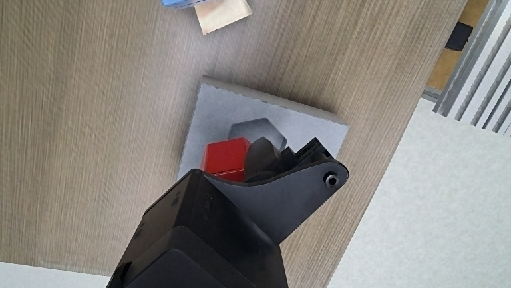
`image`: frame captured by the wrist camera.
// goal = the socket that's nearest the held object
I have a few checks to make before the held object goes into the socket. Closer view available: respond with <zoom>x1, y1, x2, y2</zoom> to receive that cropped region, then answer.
<zoom>150, 70, 360, 280</zoom>
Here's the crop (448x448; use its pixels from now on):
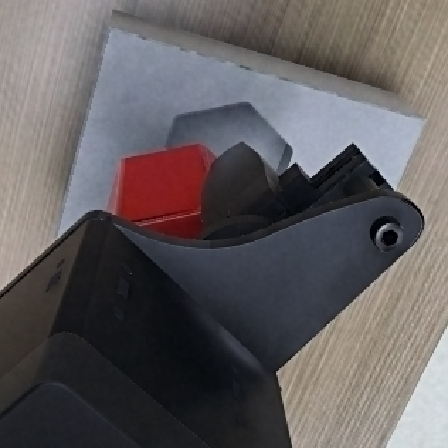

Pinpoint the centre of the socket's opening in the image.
[224, 167]

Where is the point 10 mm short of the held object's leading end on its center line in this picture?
[179, 229]

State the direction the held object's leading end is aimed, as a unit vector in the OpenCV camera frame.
[-0.11, -0.37, 0.92]

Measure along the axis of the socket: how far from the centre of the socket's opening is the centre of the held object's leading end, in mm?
25 mm

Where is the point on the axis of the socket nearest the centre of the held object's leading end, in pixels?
[233, 200]

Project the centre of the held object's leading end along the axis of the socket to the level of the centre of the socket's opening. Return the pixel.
[174, 178]

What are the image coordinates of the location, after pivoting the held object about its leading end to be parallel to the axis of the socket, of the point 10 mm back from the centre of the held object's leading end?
[179, 229]

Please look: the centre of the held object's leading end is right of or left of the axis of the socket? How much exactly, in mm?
left, 16 mm

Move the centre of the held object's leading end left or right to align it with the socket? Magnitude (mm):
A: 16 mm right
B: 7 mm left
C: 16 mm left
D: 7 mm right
A
